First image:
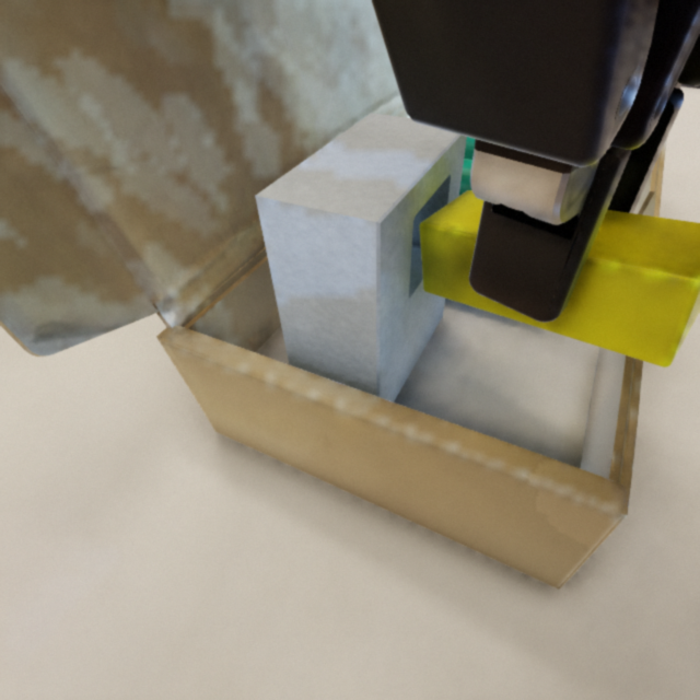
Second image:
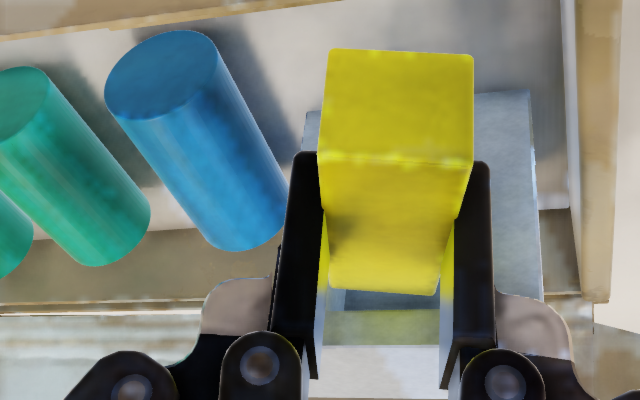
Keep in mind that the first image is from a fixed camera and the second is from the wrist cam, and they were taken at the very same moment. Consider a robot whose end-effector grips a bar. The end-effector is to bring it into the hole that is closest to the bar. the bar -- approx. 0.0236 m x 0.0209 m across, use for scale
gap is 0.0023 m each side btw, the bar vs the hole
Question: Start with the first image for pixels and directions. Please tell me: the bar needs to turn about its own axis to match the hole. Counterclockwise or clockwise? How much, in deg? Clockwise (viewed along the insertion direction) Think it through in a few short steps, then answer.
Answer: Across its leading end, its midline runs from (443, 204) to (445, 273)
Matched to the hole, that would run from (443, 204) to (445, 273)
So it's rolled about 0°
So: 0°
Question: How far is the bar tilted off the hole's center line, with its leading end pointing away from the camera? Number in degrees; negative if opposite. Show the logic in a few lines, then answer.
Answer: If it were straight, the bar would be seen about 77° from end-on
It's seen about 60° from end-on
Its rear end leans 77 - 60 = 17° closer to the camera, so its leading end points farther from the camera
So: 17
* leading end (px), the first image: (444, 240)
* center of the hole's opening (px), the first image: (429, 236)
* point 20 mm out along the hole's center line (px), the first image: (500, 252)
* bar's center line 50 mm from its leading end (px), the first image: (644, 286)
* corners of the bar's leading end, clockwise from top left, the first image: (417, 222), (467, 188), (466, 255), (421, 292)
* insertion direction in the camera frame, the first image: [-0.88, -0.30, 0.36]
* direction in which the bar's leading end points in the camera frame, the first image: [-0.73, -0.34, 0.60]
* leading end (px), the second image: (384, 250)
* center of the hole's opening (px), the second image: (387, 260)
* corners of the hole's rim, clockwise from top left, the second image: (335, 218), (449, 211), (448, 308), (323, 311)
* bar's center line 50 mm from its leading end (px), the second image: (394, 136)
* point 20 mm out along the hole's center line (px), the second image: (368, 212)
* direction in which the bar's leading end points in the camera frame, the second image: [0.04, 0.44, 0.90]
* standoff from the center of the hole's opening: 4.4 mm
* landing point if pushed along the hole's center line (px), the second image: (388, 259)
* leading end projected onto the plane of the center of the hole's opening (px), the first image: (429, 237)
